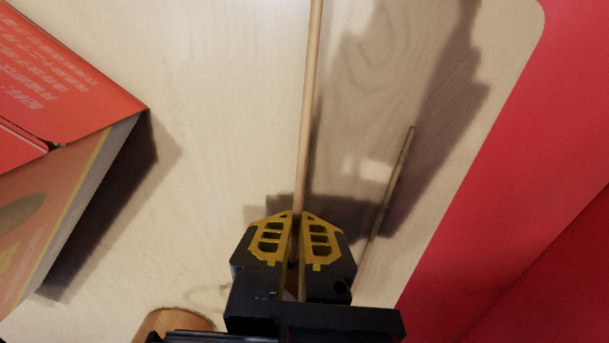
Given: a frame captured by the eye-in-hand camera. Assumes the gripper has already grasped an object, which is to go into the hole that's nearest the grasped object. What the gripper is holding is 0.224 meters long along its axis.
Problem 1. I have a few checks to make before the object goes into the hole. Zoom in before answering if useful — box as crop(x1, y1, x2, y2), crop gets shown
crop(250, 220, 350, 320)
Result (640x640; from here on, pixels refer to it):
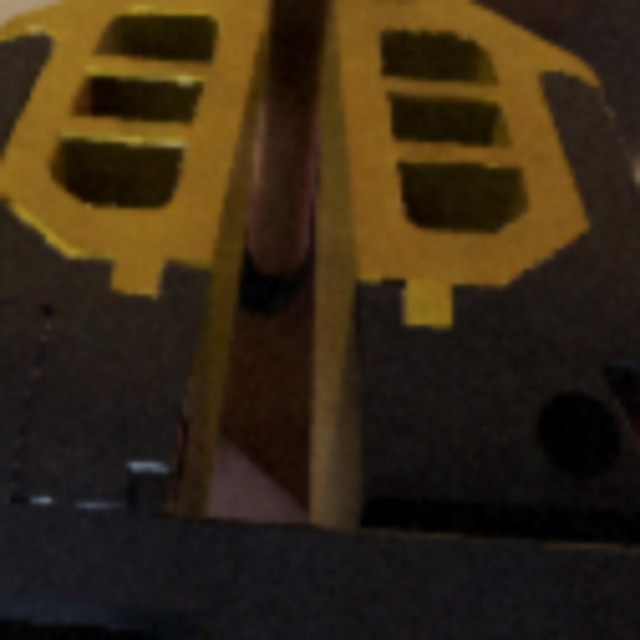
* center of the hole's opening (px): [258, 279]
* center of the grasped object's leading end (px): [277, 251]
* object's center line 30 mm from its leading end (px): [292, 89]
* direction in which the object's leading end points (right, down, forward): [-0.09, 0.85, 0.52]
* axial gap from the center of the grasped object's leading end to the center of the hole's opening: 0.0017 m
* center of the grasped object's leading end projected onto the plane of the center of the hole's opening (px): [276, 260]
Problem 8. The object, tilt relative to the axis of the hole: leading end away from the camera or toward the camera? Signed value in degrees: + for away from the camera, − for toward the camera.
0
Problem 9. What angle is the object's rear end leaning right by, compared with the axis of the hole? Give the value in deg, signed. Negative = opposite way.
-1
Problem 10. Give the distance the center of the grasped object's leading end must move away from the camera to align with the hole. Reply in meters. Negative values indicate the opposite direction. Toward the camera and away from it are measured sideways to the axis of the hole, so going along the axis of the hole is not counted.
-0.0031
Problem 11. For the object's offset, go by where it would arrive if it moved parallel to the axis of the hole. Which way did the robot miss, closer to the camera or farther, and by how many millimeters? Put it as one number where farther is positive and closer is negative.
+3.1 mm
